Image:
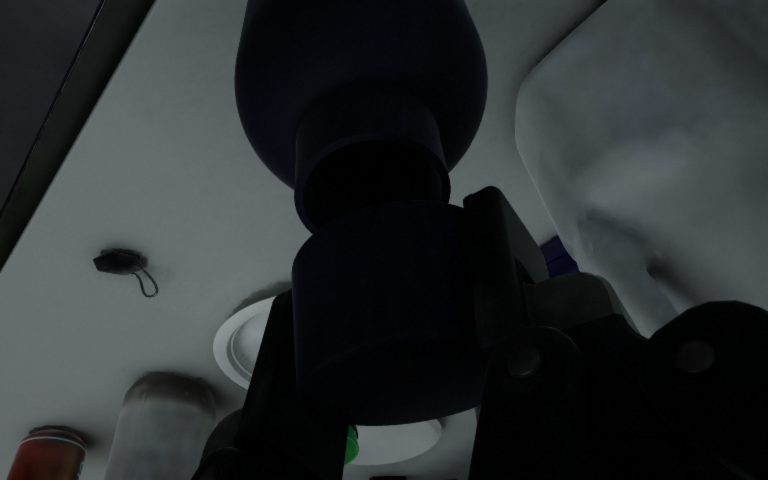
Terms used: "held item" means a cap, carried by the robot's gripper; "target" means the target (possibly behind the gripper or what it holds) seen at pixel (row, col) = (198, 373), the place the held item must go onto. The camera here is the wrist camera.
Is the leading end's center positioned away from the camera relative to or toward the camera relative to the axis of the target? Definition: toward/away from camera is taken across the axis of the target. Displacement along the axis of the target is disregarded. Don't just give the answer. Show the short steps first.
Leading end at [395, 265], target at [373, 198]
Gap along the axis ≈ 21.9 mm
Pushed straight on, it lands at [386, 195]
Its miss has a component of 2.0 px toward the camera
Scale that way ≈ 3.24 px/mm
Offset = 2.0 / 3.24 = 0.6 mm
So: toward
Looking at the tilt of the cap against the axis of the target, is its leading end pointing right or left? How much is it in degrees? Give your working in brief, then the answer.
Leading end at [395, 265]
20 mm back along its center line: [410, 354]
If it were straight, that would be at [405, 346]
The difference has a component of 4.5 px right
At about 5.45 px/mm, that's 4.5 / 5.45 = 0.8 mm
Its back end leans asin(0.8 / 20) = 2° that way, so its leading end points left
So: left, 2°
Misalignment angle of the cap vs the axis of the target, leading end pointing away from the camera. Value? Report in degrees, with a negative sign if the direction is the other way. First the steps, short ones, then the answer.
If it were straight, the cap would be seen about 48° from end-on
It's seen about 57° from end-on
Its back end leans 57 - 48 = 9° away from the camera, so its leading end points toward the camera
So: -9
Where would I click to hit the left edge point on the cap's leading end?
[292, 280]
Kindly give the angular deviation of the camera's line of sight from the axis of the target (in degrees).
41°
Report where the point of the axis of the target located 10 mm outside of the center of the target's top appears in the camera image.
[376, 228]
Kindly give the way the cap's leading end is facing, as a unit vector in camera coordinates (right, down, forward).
[-0.13, -0.80, 0.58]
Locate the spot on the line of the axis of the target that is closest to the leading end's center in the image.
[380, 268]
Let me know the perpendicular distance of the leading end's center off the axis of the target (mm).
3.2 mm
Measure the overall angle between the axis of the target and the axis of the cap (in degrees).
9°
